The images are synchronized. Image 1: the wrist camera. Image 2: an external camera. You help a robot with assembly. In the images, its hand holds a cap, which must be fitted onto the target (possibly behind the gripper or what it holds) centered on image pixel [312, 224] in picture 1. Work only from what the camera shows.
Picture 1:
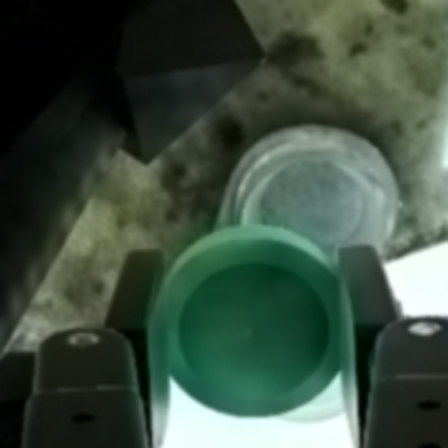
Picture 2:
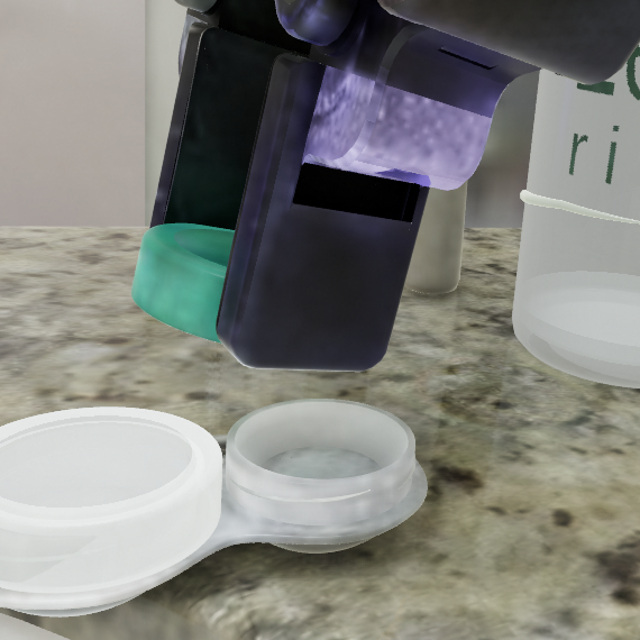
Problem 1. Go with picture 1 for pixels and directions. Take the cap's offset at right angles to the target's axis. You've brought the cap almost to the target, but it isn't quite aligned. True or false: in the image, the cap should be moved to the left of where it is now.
False

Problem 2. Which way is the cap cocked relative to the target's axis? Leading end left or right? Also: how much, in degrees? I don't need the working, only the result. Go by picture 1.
Left, 1 degree

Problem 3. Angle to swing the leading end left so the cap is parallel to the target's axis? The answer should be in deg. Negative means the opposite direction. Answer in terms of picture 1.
-1

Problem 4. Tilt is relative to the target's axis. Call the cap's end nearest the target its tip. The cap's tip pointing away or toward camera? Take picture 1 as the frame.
away

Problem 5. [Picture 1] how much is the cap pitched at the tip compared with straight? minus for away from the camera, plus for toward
-11°

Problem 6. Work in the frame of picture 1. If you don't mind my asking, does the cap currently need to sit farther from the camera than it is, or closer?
closer

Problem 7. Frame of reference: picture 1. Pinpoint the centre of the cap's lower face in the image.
(253, 312)

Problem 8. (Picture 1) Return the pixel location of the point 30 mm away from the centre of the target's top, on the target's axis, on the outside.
(321, 314)

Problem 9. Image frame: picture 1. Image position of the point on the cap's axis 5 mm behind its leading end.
(253, 323)

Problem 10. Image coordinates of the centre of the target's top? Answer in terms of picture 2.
(323, 435)

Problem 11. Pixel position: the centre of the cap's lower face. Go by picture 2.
(247, 315)

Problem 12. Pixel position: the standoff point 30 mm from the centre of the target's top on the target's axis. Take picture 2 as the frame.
(337, 239)

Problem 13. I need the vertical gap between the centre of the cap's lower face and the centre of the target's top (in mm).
16.0 mm

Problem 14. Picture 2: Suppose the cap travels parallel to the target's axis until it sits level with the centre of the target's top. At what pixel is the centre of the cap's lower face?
(243, 415)

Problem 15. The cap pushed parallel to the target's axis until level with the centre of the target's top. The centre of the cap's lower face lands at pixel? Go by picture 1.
(253, 265)

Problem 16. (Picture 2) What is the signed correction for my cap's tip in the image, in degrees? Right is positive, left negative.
11°

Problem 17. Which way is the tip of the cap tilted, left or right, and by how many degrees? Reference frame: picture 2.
Left, 11 degrees
